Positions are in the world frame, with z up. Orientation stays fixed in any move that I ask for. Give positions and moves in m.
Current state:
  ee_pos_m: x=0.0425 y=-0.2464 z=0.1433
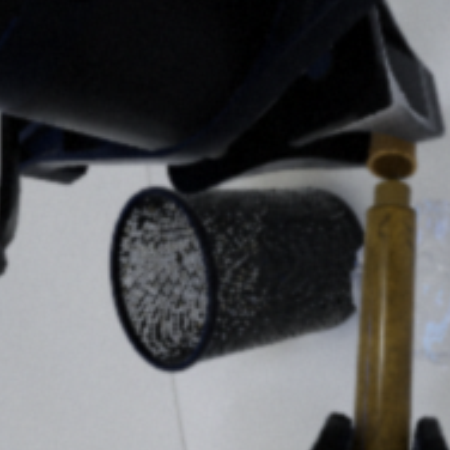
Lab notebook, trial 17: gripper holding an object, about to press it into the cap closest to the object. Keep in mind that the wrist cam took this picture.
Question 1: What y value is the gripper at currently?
-0.2464
